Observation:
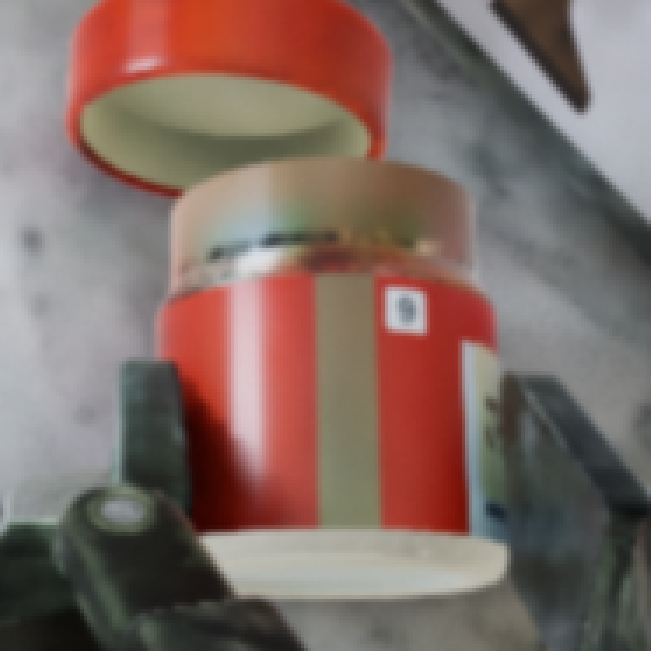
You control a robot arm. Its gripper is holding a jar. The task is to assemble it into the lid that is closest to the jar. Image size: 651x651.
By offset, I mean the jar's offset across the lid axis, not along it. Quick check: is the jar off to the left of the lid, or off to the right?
It's off to the right.
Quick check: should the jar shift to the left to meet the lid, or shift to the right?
It should shift to the left.
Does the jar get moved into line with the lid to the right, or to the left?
left
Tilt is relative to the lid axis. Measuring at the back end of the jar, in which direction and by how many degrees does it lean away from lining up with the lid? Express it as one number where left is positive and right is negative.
-4°
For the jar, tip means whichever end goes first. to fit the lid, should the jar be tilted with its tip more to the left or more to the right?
right
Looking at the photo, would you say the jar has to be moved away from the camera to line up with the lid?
No
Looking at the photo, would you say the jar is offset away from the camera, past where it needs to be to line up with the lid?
Yes
